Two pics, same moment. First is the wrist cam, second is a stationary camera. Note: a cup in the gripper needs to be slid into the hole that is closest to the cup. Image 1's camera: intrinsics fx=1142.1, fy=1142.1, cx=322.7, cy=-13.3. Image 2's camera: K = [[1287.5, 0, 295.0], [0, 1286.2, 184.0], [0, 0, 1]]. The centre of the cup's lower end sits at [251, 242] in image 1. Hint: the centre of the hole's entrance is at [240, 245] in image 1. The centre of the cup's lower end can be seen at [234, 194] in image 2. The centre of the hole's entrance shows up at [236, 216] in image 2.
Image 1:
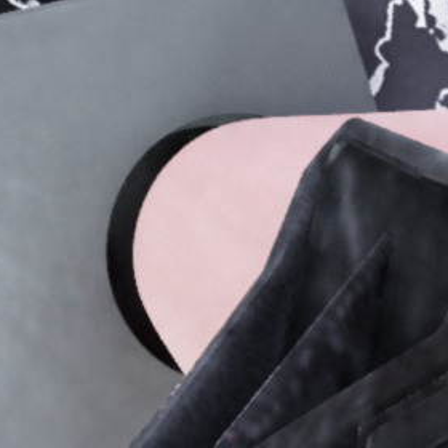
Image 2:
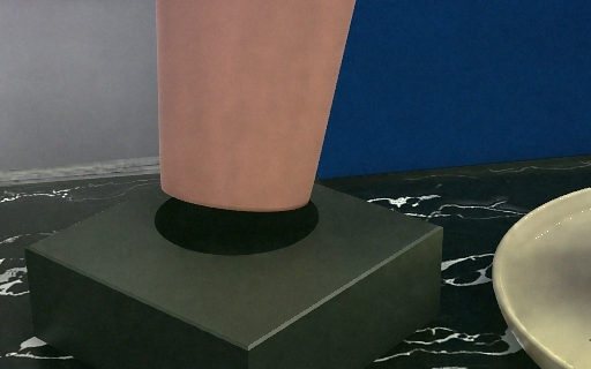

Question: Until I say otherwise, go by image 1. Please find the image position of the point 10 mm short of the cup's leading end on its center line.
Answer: [267, 250]

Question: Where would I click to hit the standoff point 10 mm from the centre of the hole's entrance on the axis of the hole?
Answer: [250, 244]

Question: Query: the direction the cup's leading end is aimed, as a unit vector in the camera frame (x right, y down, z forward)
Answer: [-0.43, 0.01, 0.90]

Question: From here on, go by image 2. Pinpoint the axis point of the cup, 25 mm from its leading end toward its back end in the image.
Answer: [241, 134]

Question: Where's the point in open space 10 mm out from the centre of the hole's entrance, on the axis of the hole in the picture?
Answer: [236, 194]

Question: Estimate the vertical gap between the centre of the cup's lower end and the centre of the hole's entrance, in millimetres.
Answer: 10

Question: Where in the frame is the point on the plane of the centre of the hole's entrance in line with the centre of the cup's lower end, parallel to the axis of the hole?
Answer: [235, 216]

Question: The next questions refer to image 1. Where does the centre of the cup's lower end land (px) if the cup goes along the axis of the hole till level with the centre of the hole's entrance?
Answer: [241, 243]

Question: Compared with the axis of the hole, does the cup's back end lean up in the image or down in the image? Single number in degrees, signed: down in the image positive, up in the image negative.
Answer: +13

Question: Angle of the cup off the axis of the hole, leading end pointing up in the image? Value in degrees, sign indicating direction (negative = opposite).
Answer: +13

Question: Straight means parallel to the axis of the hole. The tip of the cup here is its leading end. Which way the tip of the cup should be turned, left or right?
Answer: It should be turned to the right.

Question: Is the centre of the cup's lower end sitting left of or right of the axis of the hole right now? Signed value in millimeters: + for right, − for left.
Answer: 0

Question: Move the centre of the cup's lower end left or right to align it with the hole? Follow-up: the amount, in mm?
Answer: 0 mm

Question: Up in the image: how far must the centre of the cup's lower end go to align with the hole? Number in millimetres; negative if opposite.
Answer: 0

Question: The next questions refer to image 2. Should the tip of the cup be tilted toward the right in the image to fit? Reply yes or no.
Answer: yes

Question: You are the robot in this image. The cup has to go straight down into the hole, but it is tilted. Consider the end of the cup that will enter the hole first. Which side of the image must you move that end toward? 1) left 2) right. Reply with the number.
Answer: 2
